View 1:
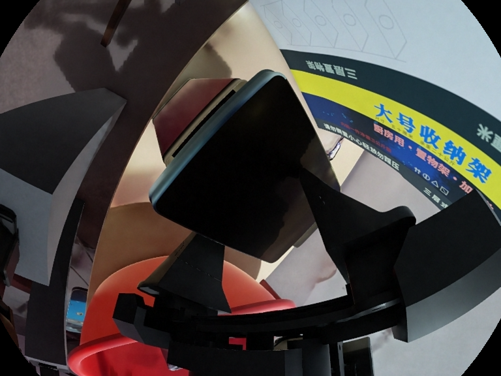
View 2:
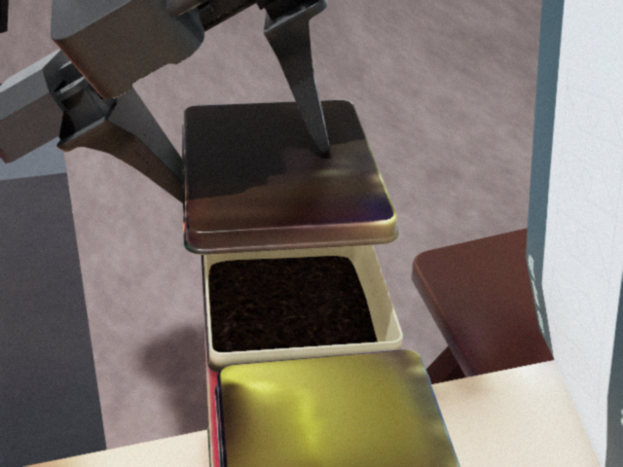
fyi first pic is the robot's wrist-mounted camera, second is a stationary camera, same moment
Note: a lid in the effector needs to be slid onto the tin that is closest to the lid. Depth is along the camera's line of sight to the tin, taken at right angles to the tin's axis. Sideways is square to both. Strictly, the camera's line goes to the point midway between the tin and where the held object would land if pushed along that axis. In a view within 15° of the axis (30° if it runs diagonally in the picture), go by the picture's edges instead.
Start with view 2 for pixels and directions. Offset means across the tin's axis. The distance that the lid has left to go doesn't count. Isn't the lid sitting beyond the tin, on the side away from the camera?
Yes

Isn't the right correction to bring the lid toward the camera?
Yes

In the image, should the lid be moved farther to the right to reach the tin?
Yes
